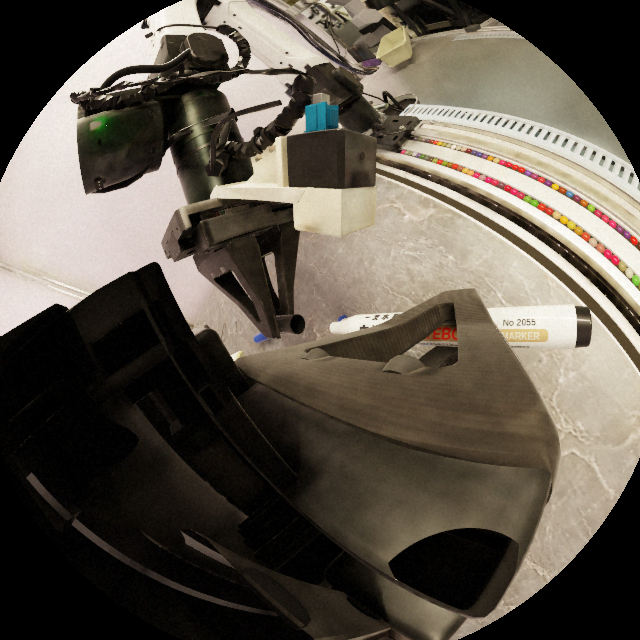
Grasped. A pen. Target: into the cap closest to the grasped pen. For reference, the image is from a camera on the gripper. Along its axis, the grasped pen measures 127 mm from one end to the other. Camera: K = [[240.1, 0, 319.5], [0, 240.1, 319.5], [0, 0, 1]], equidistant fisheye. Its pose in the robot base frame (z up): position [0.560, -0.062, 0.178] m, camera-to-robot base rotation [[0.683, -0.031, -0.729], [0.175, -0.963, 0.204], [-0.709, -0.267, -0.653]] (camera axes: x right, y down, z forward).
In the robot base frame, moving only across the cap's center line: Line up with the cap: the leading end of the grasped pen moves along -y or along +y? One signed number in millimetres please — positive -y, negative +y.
-3.1
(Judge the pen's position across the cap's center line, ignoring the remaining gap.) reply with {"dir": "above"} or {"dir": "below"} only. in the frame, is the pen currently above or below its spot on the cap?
{"dir": "below"}
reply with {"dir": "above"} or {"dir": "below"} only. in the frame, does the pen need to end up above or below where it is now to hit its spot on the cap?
{"dir": "above"}
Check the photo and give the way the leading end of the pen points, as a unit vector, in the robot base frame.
[-0.99, 0.04, -0.10]
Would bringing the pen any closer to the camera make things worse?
Yes
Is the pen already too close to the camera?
Yes
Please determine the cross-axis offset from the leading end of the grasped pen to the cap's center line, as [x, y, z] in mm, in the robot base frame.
[0.0, 3.1, -2.2]
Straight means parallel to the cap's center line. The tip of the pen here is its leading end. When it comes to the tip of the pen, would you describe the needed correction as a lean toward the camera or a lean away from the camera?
Toward
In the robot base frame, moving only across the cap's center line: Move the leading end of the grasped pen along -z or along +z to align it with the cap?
-z
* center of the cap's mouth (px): (297, 324)
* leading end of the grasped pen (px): (328, 327)
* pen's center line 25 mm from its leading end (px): (359, 328)
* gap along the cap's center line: 32.3 mm
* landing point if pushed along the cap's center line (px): (294, 327)
